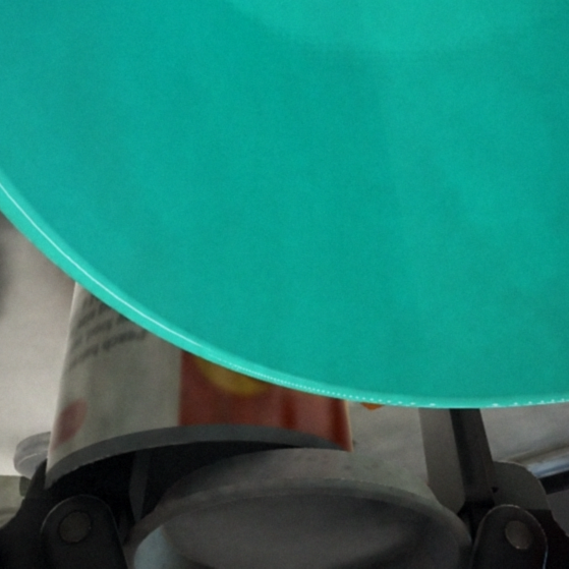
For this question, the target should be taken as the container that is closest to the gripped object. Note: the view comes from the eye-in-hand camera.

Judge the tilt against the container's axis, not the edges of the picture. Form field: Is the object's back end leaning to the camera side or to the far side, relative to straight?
The back end leans 9° to the camera side.

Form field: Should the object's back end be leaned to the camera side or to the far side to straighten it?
The back end should be leaned 9° to the far side.

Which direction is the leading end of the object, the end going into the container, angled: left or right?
right

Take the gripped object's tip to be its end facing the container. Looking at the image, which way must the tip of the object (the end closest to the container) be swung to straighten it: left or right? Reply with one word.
left
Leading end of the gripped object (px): x=297, y=520
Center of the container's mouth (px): x=205, y=499
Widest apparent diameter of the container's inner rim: 305 px
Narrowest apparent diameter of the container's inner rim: 95 px
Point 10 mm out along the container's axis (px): x=205, y=552
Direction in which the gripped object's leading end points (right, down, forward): [-0.03, -0.66, 0.75]
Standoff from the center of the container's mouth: 5.8 mm
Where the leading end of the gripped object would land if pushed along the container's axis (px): x=295, y=490
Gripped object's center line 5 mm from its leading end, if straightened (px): x=299, y=547
